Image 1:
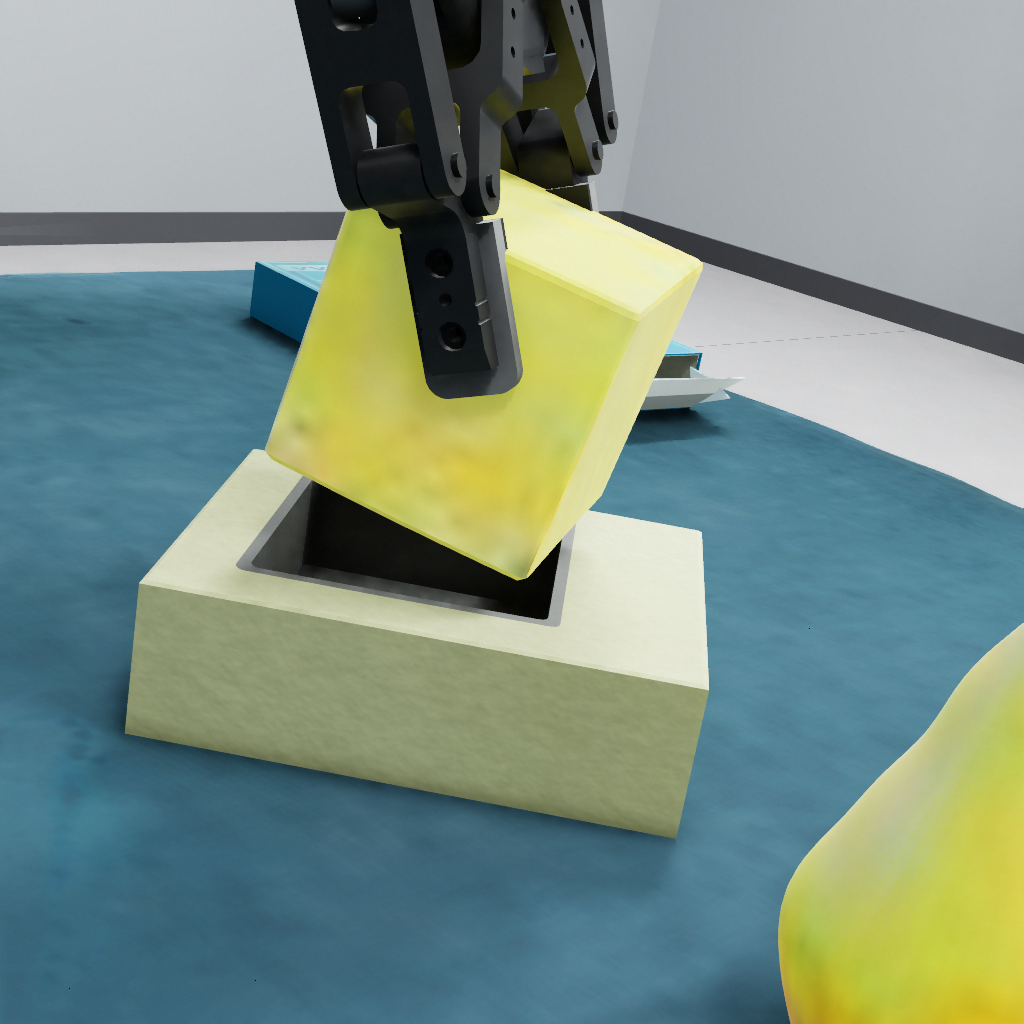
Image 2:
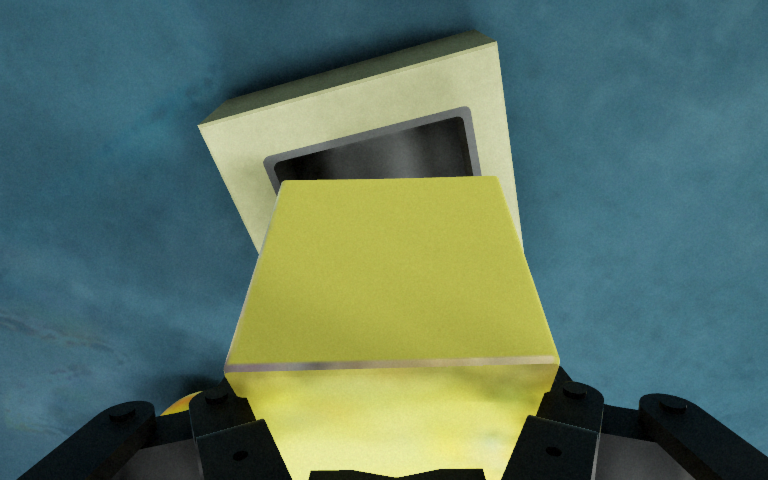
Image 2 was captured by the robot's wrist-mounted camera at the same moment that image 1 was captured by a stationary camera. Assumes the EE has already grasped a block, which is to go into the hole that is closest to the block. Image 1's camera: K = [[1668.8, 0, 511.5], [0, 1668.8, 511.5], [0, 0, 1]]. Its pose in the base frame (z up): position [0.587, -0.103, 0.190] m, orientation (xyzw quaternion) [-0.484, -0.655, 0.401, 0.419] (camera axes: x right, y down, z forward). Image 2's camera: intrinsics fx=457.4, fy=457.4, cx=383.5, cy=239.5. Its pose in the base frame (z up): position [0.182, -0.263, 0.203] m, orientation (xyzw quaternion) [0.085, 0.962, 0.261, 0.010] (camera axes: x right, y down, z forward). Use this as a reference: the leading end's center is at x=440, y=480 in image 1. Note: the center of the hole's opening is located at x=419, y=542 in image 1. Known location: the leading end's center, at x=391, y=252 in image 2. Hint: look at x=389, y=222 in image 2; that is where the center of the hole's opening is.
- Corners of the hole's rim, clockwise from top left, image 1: x=311, y=475, x=566, y=522, x=547, y=621, x=249, y=566
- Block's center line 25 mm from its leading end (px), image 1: x=473, y=393
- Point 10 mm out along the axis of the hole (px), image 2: x=390, y=234
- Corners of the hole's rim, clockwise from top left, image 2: x=271, y=163, x=462, y=113, x=490, y=273, x=331, y=309
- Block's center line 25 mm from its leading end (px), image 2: x=392, y=303
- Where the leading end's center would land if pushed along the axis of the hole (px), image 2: x=389, y=229
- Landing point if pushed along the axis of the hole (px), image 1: x=430, y=545

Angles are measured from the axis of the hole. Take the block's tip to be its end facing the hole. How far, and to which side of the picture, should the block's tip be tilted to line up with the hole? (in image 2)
2° to the left

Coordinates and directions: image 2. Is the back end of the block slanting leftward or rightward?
It slants leftward.

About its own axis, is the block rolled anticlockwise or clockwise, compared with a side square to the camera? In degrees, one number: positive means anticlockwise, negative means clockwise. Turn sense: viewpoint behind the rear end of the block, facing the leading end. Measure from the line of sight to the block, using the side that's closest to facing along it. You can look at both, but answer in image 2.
1

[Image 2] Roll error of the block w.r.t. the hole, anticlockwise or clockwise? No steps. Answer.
Clockwise

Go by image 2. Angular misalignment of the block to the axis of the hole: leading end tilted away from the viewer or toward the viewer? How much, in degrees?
Toward, 12 deg

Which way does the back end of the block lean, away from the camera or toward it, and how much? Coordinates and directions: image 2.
Away from the camera, 12 degrees.

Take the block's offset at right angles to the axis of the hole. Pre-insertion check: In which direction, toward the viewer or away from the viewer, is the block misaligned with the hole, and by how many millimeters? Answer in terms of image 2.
Away from the viewer, 3.1 mm
